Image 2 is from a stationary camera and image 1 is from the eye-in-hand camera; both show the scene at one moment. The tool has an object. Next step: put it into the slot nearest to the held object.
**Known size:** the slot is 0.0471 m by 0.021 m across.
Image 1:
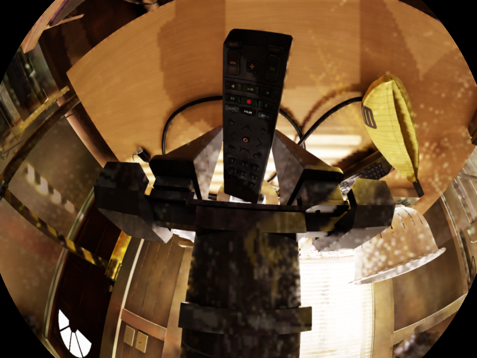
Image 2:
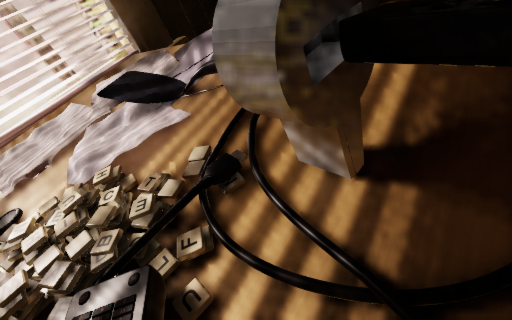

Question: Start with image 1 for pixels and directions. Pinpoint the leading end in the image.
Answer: (242, 194)
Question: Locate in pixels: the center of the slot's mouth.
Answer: (248, 198)
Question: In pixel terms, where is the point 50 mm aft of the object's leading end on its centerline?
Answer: (245, 166)
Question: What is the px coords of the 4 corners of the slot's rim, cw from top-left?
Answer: (232, 189), (266, 194), (265, 207), (229, 201)
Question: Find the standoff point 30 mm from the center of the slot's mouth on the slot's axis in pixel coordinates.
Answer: (251, 184)
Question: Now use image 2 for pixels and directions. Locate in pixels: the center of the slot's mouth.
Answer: (337, 42)
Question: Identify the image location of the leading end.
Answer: (363, 31)
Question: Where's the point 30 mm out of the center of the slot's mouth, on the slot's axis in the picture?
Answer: (401, 41)
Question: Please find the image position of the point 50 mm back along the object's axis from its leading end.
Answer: (500, 23)
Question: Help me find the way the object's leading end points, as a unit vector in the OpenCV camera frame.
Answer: [-0.68, -0.26, 0.69]
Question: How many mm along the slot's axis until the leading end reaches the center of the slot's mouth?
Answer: 8.8 mm
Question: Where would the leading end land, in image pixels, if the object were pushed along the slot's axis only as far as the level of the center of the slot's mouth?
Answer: (346, 32)
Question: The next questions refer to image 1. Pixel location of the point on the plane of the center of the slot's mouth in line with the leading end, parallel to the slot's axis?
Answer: (241, 197)
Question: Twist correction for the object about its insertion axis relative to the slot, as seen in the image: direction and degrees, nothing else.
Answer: counterclockwise 12°
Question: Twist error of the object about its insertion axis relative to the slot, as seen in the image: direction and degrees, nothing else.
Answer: clockwise 12°
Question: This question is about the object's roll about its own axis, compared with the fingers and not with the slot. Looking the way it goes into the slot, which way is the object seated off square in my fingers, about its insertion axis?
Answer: Clockwise
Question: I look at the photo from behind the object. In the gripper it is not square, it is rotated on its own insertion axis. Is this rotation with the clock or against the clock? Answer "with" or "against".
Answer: with
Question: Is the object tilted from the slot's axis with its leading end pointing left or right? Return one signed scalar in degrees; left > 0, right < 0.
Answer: -1
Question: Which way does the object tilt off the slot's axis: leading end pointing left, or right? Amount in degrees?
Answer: Right, 1°
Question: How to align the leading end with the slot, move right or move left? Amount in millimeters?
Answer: Right, 8.6 mm
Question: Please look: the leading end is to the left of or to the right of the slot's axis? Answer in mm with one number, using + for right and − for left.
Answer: -8.6
